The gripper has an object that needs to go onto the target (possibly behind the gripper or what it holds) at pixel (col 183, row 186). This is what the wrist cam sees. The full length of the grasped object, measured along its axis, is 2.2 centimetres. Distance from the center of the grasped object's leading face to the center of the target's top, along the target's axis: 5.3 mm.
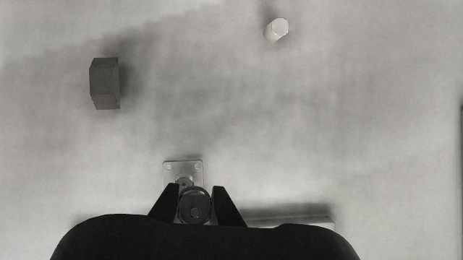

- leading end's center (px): [193, 203]
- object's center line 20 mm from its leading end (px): [194, 212]
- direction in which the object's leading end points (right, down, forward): [-0.10, 0.00, 0.99]
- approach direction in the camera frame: [-0.11, -0.04, 0.99]
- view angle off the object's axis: 9°
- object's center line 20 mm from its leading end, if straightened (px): [195, 214]
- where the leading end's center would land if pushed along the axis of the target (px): [193, 201]
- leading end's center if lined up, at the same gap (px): [184, 188]
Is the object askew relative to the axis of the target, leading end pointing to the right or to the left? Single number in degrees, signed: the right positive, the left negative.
1
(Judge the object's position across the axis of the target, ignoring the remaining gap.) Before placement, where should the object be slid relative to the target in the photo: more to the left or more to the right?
It should be slid more to the left.
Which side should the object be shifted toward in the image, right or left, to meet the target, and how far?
Left, 3.7 mm
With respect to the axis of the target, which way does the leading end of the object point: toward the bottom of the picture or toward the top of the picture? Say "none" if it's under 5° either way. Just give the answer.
none
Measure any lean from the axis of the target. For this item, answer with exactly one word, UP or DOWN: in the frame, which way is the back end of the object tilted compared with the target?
UP
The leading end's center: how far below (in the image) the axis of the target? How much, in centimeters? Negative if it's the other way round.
0.63
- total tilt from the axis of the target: 3°
